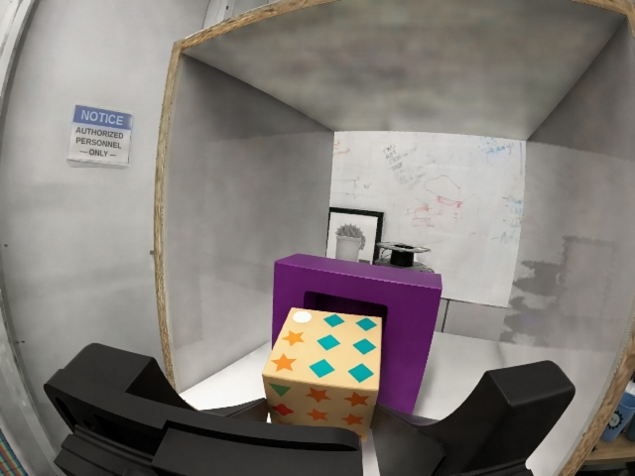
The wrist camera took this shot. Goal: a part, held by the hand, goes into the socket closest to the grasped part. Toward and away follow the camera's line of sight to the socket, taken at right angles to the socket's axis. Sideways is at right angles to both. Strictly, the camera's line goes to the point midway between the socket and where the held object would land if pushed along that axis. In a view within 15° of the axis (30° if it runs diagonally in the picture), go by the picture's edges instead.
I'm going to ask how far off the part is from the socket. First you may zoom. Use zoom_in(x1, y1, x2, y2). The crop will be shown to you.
zoom_in(250, 240, 460, 450)
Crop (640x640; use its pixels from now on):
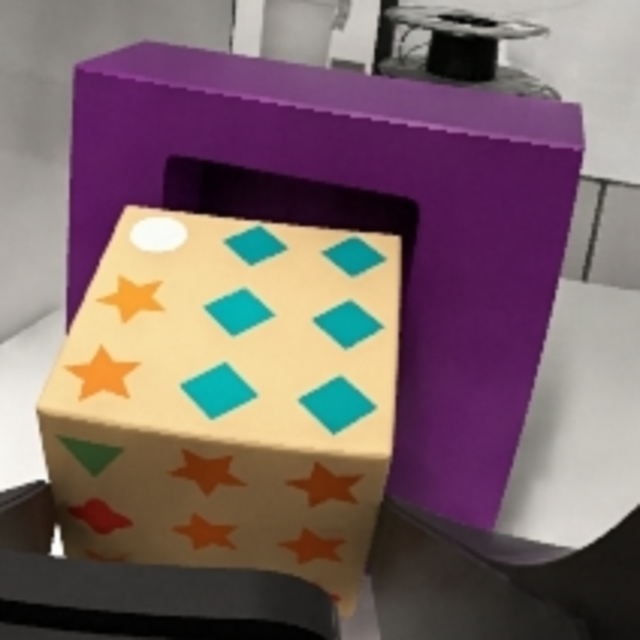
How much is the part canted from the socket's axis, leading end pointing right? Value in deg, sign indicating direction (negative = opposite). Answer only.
-18
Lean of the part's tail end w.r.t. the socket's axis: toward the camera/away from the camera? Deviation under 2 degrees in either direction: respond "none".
away
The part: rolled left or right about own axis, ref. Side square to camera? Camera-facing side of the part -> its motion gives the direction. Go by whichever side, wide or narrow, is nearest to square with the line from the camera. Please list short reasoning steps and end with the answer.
Across its leading end, its midline runs from (131, 300) to (384, 331)
Square to the camera, that would run from (132, 290) to (382, 341)
So it's rolled about 6° left
Final answer: left
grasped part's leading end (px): (256, 318)
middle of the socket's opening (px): (275, 296)
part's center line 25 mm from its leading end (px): (238, 400)
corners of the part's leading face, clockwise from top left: (126, 200), (401, 231), (369, 413), (136, 383)
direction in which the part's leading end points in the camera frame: [0.19, -0.38, 0.90]
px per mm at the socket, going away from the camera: 3.6
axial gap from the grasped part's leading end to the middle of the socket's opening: 13.3 mm
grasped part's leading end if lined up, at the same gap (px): (257, 320)
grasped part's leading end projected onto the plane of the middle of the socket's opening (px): (275, 294)
